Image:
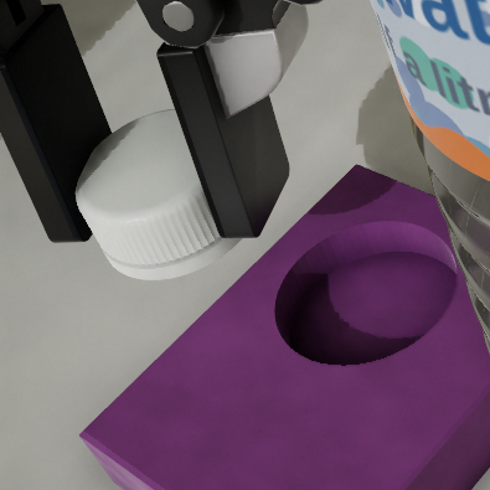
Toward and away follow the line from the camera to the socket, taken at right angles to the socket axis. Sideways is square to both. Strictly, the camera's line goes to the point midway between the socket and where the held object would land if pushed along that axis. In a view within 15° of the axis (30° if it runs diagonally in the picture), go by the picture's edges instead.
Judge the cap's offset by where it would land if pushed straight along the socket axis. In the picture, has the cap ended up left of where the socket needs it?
Yes
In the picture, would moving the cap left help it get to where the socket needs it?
No
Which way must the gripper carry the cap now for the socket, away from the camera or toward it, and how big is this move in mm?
Toward the camera, 12.0 mm.
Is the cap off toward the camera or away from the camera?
away from the camera
